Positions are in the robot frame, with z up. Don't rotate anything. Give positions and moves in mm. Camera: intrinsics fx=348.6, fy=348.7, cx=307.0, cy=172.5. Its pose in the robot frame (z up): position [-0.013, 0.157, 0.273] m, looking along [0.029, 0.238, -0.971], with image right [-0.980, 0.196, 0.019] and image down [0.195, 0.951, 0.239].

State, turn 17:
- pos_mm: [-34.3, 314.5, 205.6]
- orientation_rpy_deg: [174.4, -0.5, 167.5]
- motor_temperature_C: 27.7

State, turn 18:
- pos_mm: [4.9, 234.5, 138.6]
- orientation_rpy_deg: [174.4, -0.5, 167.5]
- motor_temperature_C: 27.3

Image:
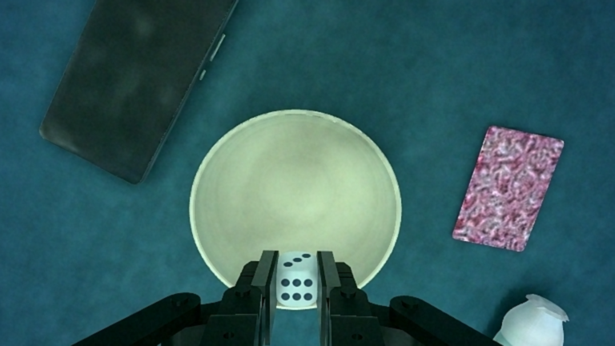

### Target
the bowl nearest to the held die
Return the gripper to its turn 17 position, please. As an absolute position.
[-34.3, 314.5, 205.6]
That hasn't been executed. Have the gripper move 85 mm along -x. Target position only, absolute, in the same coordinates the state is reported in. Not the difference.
[-80.1, 234.5, 138.6]
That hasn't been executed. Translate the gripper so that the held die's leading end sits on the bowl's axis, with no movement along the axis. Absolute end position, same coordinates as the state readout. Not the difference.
[3.4, 222.6, 138.6]
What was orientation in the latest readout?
[174.4, -0.5, 167.5]
